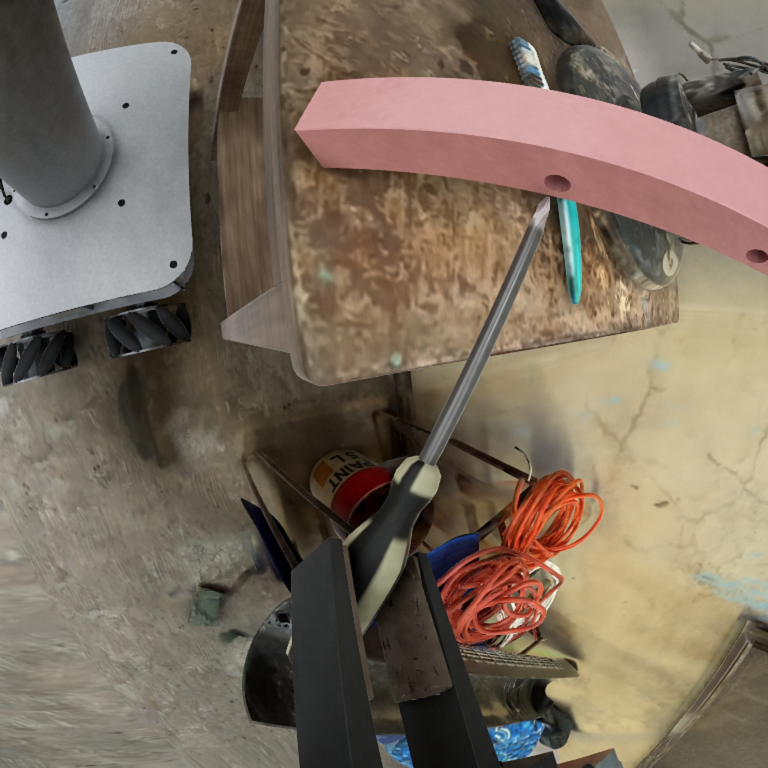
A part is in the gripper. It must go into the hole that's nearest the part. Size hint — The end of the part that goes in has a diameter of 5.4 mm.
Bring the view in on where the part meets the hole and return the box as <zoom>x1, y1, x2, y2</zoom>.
<zoom>470, 150, 600, 280</zoom>
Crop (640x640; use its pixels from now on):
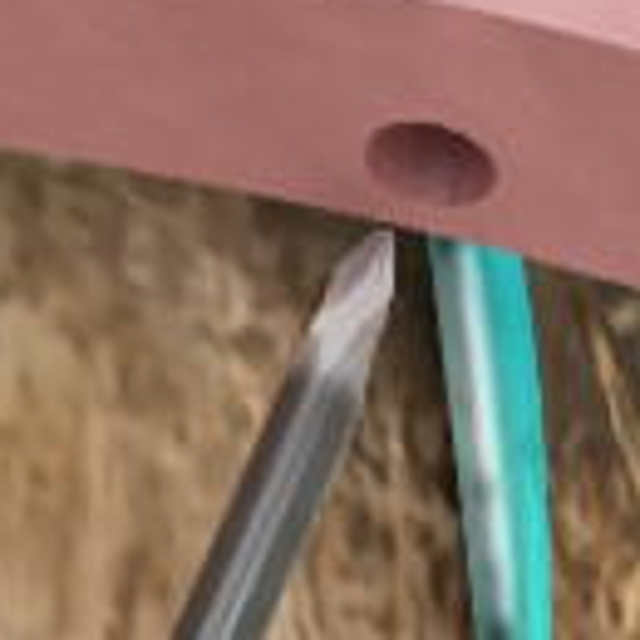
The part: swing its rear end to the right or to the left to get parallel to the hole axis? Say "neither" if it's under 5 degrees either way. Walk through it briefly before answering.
Leading end at (386, 233)
30 mm back along its center line: (230, 606)
If it were straight, that would be at (309, 631)
The difference has a component of 82.0 px to the left
At about 16.45 px/mm, that's 82.0 / 16.45 = 5.0 mm
Its rear end leans asin(5.0 / 30) = 10° that way, so its leading end points to the right
=> Right
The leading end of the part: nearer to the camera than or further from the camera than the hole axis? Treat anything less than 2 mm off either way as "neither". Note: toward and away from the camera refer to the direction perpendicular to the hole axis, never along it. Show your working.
Leading end at (386, 233), hole at (430, 164)
Gap along the axis ≈ 4.1 mm
Pushed straight in, it lands at (393, 186)
Its miss has a component of 28.9 px further from the camera
Scale that way ≈ 8.75 px/mm
Offset = 28.9 / 8.75 = 3.3 mm
=> Further
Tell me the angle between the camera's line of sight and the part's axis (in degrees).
56
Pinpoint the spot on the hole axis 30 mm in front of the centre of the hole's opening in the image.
(361, 557)
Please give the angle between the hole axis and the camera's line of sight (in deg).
52
